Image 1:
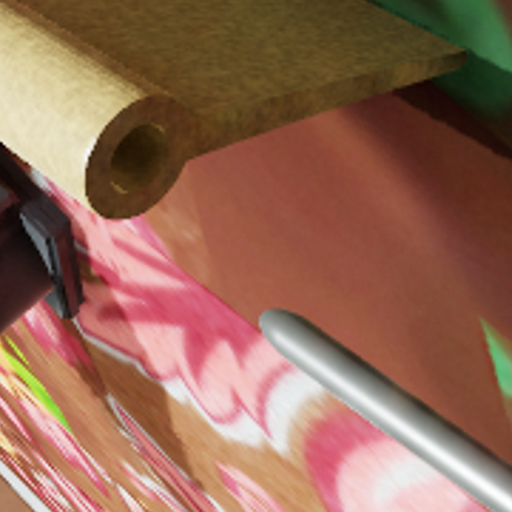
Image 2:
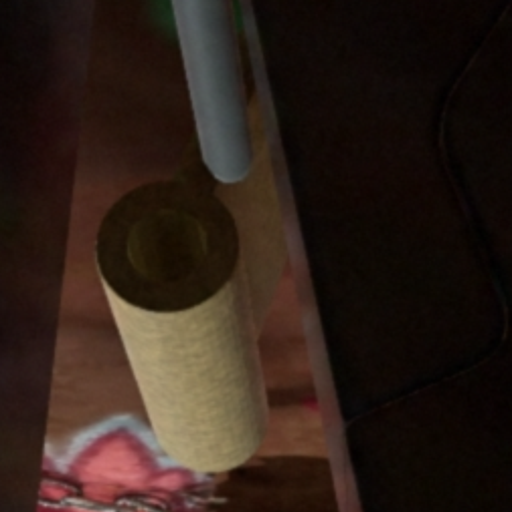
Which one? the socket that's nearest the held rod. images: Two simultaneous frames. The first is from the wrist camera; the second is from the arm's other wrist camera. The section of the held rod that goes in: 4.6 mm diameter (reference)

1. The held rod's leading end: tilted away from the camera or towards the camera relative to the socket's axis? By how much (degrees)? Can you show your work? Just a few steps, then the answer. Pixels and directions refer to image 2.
If it were straight, the held rod would be seen about 27° from end-on
It's seen about 26° from end-on
Its back end leans 27 - 26 = 1° towards the camera, so its leading end points away from the camera
=> 1° away
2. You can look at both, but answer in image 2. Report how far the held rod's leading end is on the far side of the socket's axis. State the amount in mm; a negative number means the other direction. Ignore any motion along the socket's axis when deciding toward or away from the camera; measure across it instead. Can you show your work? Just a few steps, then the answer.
Image 2: leading end at (231, 172), socket at (166, 244)
Image 1: leading end at (264, 315), socket at (139, 158)
Let g be the gap along the axis, d the offset away from image 2's camera, and s the offset to the right in image 2
s ≈ 7.6 mm
In image 2 it looks 4.9 mm out along the axis: 0.42 g + 0.91 d - 0.05 s = 4.9
In image 1 it looks 19.6 mm out along the axis: 0.74 g + 0.2 d + 0.64 s = 19.6
Solving: g = 21.0 mm, d = -3.9 mm
=> -3.9
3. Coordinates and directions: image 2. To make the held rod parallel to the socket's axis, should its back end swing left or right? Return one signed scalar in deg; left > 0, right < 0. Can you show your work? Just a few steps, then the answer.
Leading end at (231, 172)
20 mm back along its center line: (213, 63)
If it were straight, that would be at (213, 62)
The difference has a component of 1.0 px left
At about 12.34 px/mm, that's 1.0 / 12.34 = 0.1 mm
Its back end leans asin(0.1 / 20) = 0° that way
=> 0
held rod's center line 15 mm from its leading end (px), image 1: (370, 393)
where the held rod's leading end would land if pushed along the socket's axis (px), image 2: (246, 265)
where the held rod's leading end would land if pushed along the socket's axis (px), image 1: (138, 223)
